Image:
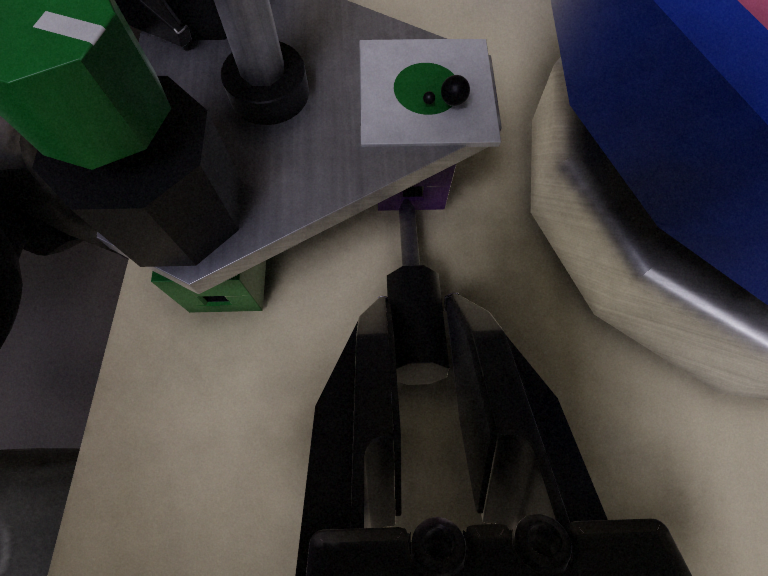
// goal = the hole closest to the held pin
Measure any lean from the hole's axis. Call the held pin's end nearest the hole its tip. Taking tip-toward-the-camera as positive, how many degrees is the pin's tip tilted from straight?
-11 degrees

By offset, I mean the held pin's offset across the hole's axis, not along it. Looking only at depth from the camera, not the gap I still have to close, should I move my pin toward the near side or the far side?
Toward the near side.

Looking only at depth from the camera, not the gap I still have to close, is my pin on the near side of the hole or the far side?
It's on the far side.

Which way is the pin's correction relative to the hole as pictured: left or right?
Right

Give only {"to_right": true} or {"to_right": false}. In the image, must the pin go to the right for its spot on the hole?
{"to_right": true}
